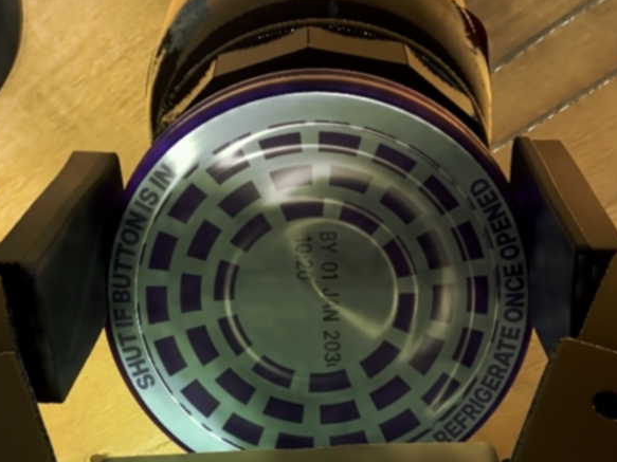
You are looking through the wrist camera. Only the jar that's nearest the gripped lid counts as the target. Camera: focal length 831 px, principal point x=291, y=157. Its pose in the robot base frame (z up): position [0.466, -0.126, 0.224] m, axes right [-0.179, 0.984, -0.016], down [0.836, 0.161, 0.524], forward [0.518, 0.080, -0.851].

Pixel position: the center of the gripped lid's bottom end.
x=316, y=278
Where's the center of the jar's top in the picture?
x=320, y=209
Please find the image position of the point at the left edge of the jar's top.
x=144, y=212
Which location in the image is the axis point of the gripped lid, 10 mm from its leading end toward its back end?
x=316, y=301
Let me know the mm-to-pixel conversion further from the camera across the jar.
4.8
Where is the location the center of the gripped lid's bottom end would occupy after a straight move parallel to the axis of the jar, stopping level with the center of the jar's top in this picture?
x=315, y=227
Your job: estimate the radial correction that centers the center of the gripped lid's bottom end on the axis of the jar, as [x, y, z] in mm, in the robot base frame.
[-3.9, 0.1, 0.0]
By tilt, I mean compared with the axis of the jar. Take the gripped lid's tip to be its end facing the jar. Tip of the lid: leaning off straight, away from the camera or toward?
Away
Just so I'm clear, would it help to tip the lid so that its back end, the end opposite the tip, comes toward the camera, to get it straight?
No
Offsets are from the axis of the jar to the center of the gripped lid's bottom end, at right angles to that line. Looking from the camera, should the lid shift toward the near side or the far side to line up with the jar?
Near side
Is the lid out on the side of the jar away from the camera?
Yes
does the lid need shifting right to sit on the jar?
yes
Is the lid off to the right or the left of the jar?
It's off to the left.
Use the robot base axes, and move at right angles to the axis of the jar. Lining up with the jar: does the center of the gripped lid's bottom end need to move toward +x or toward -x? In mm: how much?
-x, 3.9 mm
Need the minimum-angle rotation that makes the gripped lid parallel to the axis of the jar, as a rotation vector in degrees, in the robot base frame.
[-5, 20, 0]
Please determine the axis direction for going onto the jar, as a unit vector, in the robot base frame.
[0.00, 0.00, -1.00]
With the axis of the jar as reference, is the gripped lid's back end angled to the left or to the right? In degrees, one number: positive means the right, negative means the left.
0
